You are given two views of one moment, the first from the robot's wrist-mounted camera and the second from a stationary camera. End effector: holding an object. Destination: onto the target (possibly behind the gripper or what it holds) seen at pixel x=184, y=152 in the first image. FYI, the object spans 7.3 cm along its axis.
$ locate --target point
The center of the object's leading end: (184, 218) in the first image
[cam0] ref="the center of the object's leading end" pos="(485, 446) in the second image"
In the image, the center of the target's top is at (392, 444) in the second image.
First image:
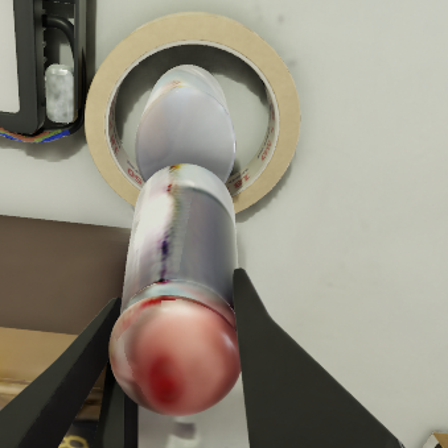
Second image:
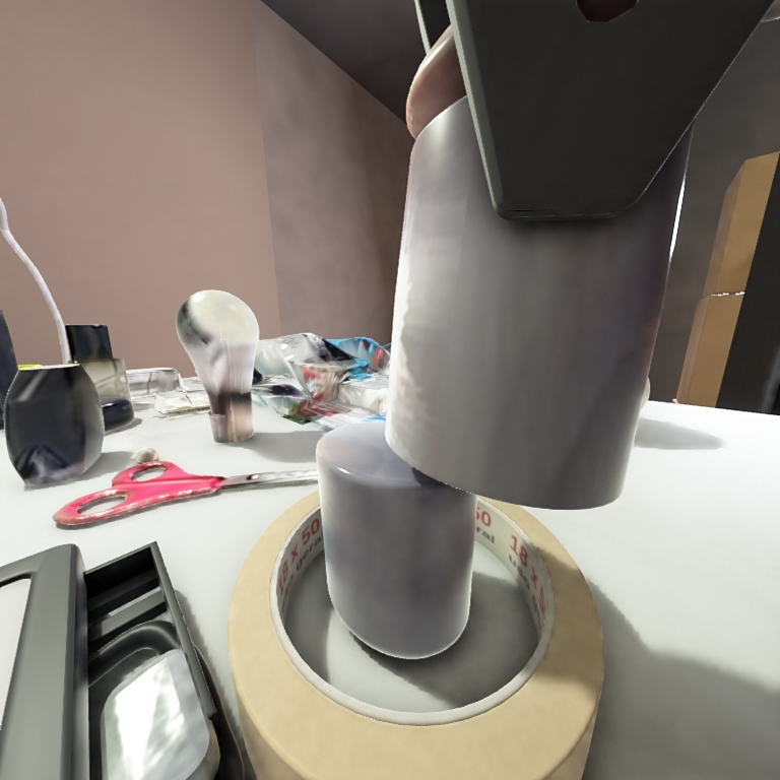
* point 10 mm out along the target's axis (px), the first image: (184, 162)
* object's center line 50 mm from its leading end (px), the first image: (180, 313)
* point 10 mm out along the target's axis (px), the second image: (392, 411)
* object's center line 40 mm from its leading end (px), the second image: (511, 258)
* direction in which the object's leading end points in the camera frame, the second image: [-0.04, 0.96, 0.26]
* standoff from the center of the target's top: 5.7 mm
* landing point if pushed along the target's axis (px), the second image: (483, 469)
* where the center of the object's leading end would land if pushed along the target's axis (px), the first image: (184, 211)

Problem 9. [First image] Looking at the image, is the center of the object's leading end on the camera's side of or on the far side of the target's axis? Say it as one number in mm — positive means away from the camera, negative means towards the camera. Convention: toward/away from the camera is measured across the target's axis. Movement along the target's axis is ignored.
26.1

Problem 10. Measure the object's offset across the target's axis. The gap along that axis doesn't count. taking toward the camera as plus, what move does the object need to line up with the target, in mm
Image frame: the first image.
+26.1 mm

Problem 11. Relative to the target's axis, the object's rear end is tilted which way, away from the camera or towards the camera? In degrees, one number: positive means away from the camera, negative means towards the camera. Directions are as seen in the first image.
3.8

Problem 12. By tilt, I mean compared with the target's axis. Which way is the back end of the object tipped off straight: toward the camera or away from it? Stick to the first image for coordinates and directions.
The back end is tipped away from the camera.
